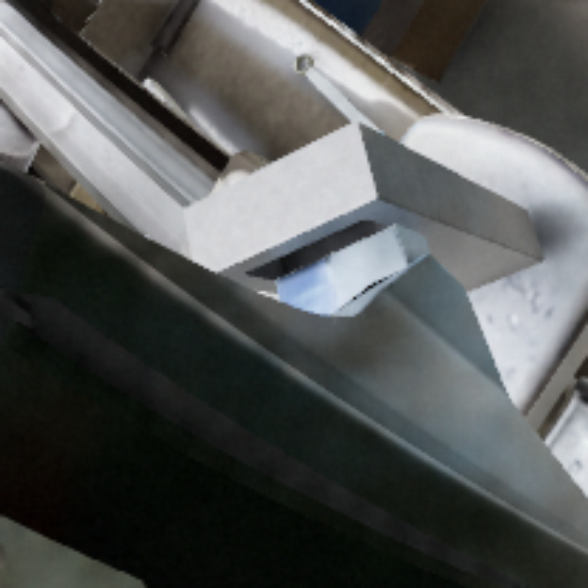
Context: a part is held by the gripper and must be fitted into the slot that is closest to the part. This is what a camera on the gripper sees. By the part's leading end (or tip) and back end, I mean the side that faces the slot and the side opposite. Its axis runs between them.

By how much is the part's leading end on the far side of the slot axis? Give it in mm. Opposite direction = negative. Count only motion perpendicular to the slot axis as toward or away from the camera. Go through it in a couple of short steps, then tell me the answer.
Leading end at (349, 258), slot at (322, 253)
Gap along the axis ≈ 2.8 mm
Pushed straight in, it lands at (346, 245)
Its miss has a component of 2.1 px closer to the camera
Scale that way ≈ 1.55 px/mm
Offset = 2.1 / 1.55 = 1.4 mm
So: -1.4
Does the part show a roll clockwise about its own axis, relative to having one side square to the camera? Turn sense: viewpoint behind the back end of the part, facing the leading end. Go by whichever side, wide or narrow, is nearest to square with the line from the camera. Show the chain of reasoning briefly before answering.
Across its leading end, its midline runs from (292, 283) to (411, 230)
Square to the camera, that would run from (279, 276) to (419, 239)
So it's rolled about 27° counterclockwise
So: No
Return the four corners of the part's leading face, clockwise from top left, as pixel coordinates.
(272, 278), (394, 222), (427, 236), (311, 288)
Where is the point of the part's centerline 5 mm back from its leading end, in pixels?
(356, 281)
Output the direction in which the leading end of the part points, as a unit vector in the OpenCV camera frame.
[-0.28, -0.86, 0.41]
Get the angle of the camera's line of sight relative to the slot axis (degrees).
72
